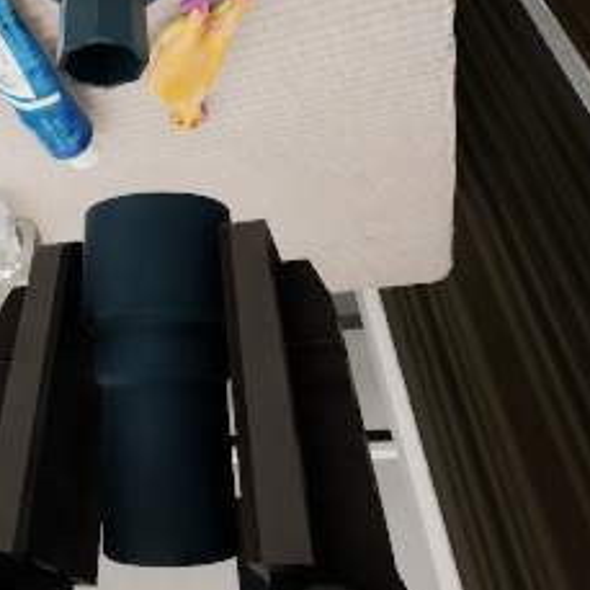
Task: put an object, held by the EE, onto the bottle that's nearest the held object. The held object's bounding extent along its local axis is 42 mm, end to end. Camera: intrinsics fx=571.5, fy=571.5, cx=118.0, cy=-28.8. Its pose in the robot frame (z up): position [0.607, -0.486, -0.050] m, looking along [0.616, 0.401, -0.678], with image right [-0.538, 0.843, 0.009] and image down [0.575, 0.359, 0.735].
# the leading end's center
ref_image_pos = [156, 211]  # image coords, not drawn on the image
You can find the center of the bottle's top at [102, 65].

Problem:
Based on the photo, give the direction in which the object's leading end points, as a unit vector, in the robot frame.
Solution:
[-0.06, -0.06, -1.00]
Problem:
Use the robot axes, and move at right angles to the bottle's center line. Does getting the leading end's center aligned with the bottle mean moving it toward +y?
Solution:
no
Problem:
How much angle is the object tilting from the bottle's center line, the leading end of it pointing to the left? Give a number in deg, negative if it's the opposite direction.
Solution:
1
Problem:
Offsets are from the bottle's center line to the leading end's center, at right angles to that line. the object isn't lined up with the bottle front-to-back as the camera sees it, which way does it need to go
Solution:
forward, toward the camera
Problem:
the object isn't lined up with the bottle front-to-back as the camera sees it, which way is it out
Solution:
back, away from the camera
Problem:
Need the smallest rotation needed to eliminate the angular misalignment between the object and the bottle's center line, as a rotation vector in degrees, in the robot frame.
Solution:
[4, -3, 0]
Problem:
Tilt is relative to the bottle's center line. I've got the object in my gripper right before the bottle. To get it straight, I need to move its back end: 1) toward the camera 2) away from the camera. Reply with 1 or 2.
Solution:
1
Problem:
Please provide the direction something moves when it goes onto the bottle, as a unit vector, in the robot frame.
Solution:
[0.00, 0.00, -1.00]
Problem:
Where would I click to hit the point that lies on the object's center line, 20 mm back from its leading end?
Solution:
[166, 350]
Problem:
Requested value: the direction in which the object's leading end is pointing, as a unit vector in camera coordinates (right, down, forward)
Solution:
[-0.03, -0.79, 0.61]
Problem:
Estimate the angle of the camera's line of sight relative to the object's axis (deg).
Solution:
75
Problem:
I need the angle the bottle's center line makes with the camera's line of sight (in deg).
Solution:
57
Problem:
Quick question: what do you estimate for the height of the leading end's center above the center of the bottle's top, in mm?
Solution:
28.4
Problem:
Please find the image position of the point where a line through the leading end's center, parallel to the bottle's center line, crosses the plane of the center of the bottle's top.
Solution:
[149, 70]
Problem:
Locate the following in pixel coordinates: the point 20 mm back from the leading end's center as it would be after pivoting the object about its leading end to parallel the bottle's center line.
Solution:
[164, 349]
